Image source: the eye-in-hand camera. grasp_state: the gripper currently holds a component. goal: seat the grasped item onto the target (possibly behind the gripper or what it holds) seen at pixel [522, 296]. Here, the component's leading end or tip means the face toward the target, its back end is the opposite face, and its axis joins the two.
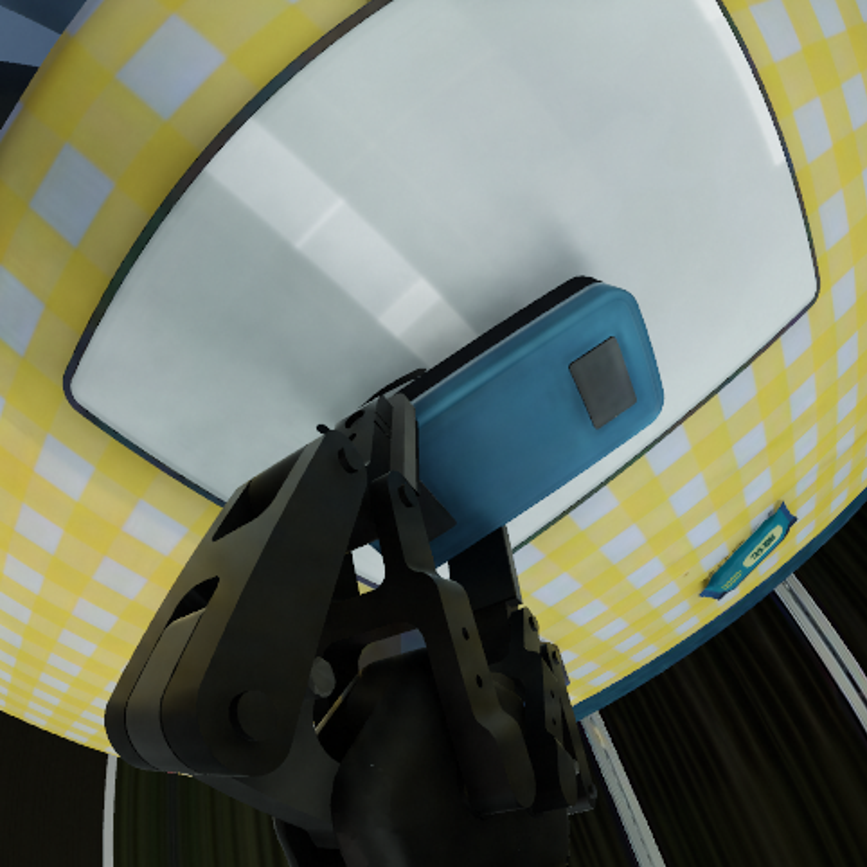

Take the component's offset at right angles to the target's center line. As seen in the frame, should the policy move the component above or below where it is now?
Above
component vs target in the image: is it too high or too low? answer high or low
low
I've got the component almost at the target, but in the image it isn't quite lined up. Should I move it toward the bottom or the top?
top
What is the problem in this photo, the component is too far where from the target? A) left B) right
A
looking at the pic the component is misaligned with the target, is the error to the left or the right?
to the left
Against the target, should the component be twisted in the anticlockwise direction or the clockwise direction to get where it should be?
anticlockwise
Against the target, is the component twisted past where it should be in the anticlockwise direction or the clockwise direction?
clockwise
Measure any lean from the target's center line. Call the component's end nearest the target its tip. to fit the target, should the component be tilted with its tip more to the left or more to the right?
right
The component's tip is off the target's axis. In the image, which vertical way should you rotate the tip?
Up
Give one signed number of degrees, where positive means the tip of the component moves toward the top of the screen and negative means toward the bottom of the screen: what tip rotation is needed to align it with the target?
4
